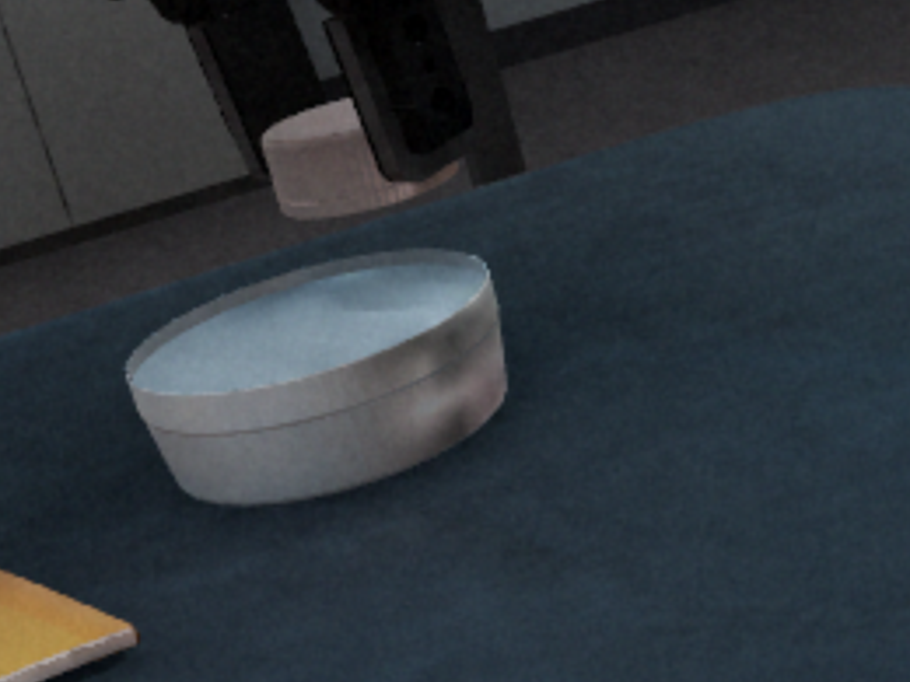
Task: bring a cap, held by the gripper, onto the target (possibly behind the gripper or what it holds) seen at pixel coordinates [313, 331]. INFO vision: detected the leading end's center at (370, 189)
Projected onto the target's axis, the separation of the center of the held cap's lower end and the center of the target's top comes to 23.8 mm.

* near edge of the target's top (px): (326, 387)
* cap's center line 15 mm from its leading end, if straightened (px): (351, 122)
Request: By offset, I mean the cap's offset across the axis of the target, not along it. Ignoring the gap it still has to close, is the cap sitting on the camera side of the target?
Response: No
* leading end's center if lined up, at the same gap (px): (280, 227)
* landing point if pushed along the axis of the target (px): (400, 291)
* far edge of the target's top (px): (302, 284)
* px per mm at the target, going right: 4.8
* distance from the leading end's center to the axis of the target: 23 mm
